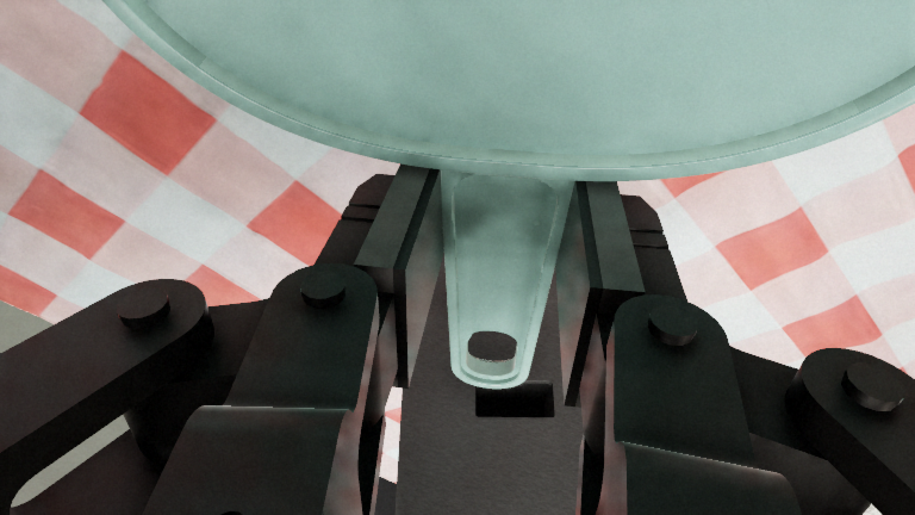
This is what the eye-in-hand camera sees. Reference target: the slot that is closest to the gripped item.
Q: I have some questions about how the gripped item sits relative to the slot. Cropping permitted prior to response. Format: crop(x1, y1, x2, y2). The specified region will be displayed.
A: crop(390, 170, 670, 450)
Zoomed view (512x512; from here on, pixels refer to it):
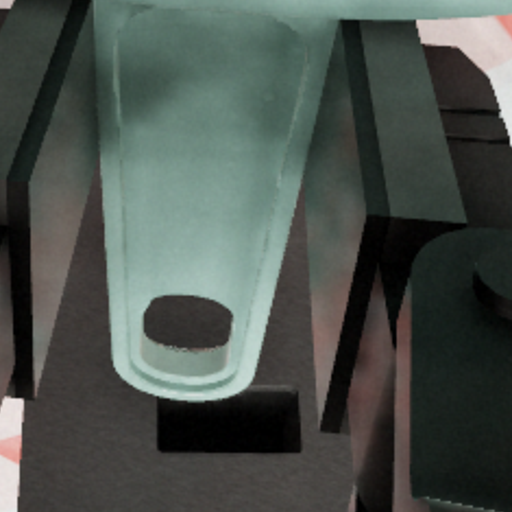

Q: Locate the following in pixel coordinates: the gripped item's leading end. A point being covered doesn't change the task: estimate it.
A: (182, 378)

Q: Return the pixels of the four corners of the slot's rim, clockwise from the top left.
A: (157, 384), (297, 385), (302, 453), (157, 452)

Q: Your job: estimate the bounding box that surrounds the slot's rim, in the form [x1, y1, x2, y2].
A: [157, 384, 302, 453]

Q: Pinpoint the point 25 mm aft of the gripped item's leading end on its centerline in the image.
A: (190, 286)

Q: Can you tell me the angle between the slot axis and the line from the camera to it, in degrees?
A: 14

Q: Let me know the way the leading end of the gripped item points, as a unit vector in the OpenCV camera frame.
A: [0.00, 0.63, 0.77]

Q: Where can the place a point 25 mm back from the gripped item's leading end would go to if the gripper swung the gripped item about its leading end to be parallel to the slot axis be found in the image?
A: (189, 324)

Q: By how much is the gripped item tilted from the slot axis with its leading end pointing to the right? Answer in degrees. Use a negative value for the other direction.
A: -1

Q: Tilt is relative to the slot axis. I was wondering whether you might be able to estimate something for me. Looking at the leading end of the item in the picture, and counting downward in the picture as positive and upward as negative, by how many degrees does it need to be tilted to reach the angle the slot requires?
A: -12°

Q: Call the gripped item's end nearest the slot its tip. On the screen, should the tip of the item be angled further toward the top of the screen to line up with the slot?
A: Yes

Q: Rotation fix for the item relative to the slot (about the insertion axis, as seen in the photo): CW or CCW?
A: CCW

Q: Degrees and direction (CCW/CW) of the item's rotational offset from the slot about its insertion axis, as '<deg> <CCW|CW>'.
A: 6 CW
